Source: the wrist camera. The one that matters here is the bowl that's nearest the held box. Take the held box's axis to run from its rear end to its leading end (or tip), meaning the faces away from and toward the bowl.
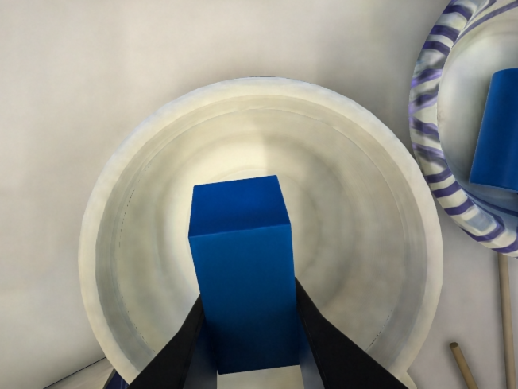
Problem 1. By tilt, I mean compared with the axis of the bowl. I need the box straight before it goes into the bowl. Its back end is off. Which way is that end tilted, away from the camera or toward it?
Away from the camera.
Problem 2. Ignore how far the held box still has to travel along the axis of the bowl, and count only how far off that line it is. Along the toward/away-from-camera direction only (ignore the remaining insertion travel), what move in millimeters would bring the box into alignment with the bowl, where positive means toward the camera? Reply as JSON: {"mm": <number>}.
{"mm": -12.1}
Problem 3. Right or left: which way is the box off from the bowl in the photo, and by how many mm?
Left, 5.7 mm
